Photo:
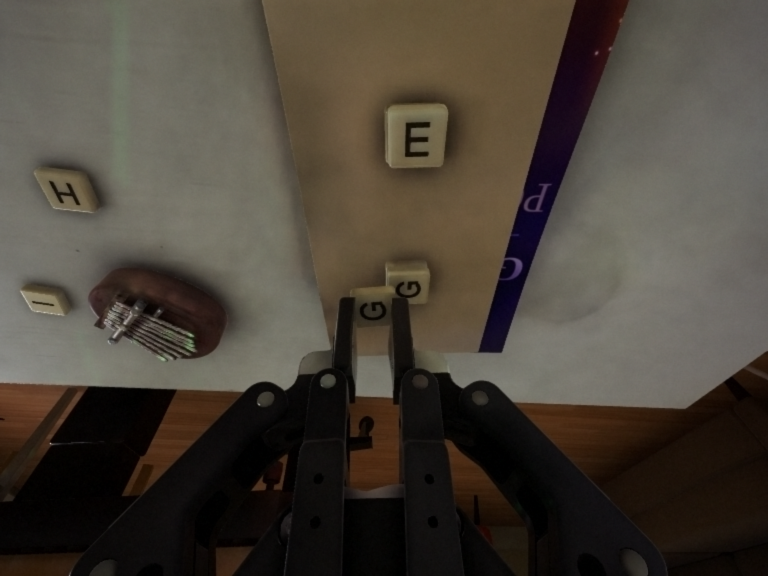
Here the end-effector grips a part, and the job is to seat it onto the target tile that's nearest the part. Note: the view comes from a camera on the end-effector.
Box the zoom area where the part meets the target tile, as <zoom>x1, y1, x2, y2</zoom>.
<zoom>270, 200, 470, 400</zoom>
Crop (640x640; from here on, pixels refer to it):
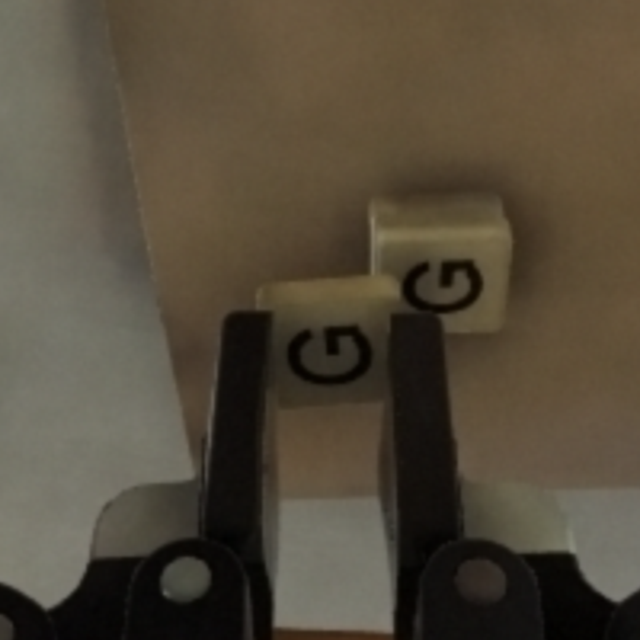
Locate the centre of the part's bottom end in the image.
(333,333)
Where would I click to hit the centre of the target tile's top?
(443,289)
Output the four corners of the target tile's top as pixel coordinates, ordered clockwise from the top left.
(376,240), (515,237), (504,334), (377,338)
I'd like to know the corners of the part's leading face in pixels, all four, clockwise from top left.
(255,283), (397,271), (406,379), (274,390)
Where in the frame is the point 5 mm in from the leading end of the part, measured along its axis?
(333,356)
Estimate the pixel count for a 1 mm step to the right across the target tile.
6.9
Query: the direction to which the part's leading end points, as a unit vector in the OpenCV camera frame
[-0.02, -0.58, 0.81]
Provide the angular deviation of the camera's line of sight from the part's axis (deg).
39
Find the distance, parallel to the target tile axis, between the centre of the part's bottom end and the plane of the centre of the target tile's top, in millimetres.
8.5 mm
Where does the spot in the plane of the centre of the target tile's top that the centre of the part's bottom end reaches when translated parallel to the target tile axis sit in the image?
(333,291)
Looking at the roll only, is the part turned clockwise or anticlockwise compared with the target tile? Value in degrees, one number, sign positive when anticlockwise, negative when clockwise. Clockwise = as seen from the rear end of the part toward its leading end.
4
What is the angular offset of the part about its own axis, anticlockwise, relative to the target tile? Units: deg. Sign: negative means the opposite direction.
4
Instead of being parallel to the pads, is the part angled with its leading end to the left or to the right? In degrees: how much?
0°
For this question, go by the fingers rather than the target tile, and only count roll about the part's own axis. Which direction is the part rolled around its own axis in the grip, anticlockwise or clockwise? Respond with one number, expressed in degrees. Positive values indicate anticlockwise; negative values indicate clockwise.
5
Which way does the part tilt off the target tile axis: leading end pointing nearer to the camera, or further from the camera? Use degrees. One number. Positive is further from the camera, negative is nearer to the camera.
6
